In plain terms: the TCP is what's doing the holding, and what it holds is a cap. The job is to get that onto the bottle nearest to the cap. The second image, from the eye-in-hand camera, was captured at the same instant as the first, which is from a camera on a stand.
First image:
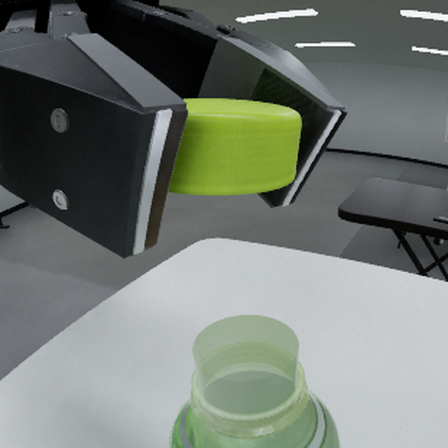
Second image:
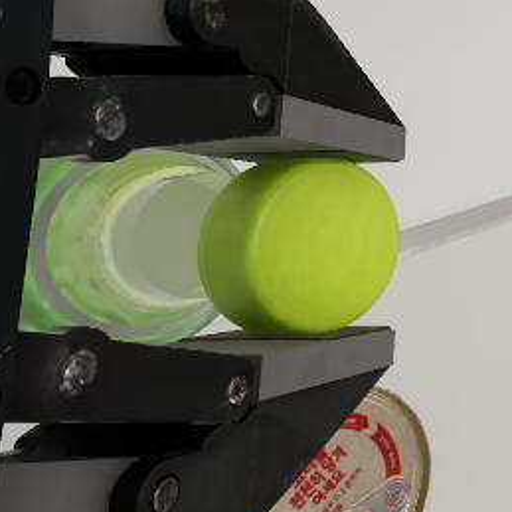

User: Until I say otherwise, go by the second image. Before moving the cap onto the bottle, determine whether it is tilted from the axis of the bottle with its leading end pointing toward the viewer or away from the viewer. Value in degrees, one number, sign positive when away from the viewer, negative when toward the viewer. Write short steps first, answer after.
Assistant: If it were straight, the cap would be seen about 25° from end-on
It's seen about 35° from end-on
Its tail end leans 35 - 25 = 10° away from the viewer, so its leading end points toward the viewer
Final answer: -10
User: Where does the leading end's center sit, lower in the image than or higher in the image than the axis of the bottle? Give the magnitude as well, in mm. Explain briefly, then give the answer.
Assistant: Leading end at (285, 244), bottle at (205, 235)
Gap along the axis ≈ 40.8 mm
Pushed straight on, it lands at (186, 248)
Its miss has a component of 12.7 px toward the bottom of the picture
Scale that way ≈ 4.99 px/mm
Offset = 12.7 / 4.99 = 2.5 mm
Final answer: 2.5 mm lower
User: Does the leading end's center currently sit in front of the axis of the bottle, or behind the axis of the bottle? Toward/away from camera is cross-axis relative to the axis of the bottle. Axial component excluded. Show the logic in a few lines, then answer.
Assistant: The second image: leading end at (285, 244), bottle at (205, 235)
The first image: leading end at (214, 168), bottle at (245, 343)
Let g be the gap along the axis, d the offset away from the second image's camera, and s the offset downward in the second image
s ≈ 2.5 mm
In the second image it looks 11.9 mm out along the axis: 0.37 g + 0.93 d - 0.02 s = 11.9
In the first image it looks 32.7 mm out along the axis: 0.79 g - 0.44 d - 0.42 s = 32.7
Solving: g = 40.8 mm, d = -3.4 mm
Final answer: in front
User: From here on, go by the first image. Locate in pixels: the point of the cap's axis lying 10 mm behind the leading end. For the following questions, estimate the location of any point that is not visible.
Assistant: (217, 116)
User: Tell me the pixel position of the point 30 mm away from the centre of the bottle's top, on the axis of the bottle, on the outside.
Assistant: (238, 221)
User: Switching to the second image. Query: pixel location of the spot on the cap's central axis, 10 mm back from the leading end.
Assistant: (323, 244)
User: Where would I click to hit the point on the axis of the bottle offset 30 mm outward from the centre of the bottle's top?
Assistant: (275, 231)
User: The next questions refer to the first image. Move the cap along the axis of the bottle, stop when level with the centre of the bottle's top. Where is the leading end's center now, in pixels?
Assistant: (228, 343)
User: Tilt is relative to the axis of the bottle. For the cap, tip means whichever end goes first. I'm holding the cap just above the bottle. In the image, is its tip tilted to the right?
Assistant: No
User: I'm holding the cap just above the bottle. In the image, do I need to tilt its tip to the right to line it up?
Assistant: Yes
